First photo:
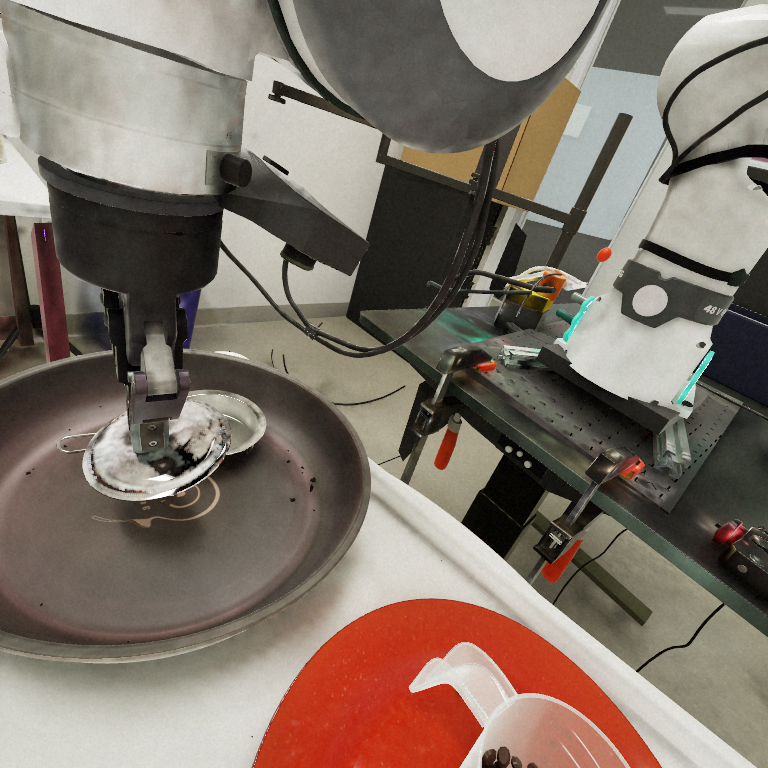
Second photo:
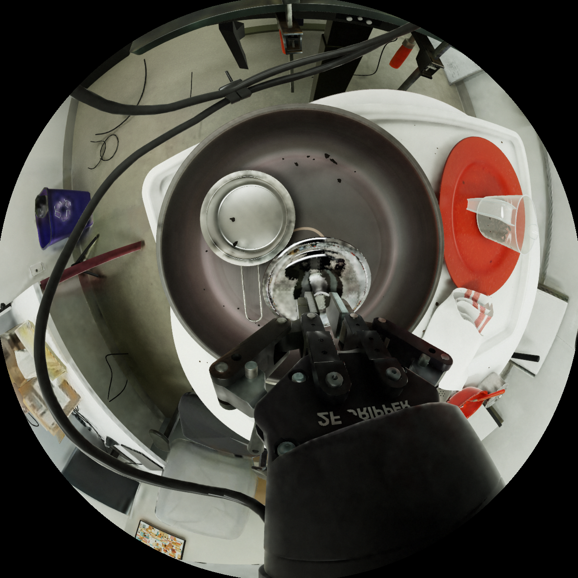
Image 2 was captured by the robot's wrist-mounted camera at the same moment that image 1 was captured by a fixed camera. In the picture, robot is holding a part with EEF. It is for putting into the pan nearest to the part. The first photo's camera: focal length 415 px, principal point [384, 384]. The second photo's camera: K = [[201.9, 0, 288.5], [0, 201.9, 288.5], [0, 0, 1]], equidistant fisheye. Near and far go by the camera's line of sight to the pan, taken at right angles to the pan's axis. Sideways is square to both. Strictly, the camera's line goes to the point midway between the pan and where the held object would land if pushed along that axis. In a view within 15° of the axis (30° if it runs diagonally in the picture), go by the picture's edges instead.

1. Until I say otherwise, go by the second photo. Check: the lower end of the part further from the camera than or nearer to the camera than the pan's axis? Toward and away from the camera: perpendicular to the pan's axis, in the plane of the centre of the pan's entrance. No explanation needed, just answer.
further
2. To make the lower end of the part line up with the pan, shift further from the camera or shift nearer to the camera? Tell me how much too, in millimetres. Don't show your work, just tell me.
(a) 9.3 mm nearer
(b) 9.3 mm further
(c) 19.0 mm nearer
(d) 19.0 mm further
c
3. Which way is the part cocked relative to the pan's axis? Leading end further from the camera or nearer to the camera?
nearer
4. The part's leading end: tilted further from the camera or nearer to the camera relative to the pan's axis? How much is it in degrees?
nearer, 14°
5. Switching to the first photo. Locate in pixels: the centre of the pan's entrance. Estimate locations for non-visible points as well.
[181, 445]
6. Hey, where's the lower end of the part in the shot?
[161, 444]
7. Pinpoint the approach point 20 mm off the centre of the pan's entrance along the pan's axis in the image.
[182, 425]
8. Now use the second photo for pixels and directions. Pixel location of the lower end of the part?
[318, 289]
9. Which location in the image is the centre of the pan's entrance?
[305, 266]
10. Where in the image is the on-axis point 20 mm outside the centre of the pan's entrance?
[306, 272]
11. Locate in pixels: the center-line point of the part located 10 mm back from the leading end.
[319, 296]
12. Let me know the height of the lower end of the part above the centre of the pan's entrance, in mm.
13.7 mm
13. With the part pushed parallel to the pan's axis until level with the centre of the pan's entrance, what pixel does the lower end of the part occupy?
[316, 283]
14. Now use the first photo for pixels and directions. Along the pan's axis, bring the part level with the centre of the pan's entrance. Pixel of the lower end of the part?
[161, 458]
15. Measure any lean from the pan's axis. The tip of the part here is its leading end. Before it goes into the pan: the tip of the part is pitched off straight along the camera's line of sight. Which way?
Away from the lens
